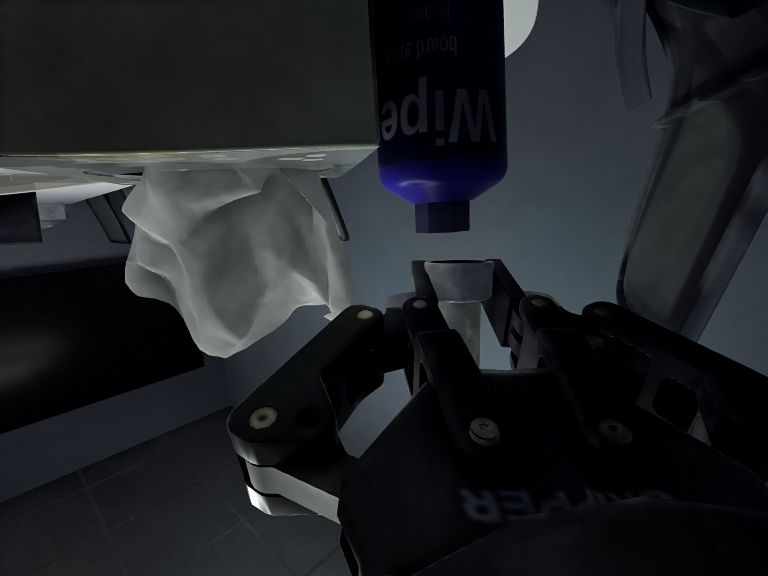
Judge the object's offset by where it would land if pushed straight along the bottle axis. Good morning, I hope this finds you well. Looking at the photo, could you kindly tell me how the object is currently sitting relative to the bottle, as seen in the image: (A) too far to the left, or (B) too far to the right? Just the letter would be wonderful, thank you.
B
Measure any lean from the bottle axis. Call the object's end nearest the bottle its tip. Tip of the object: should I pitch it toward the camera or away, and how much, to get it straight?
Toward, 5°
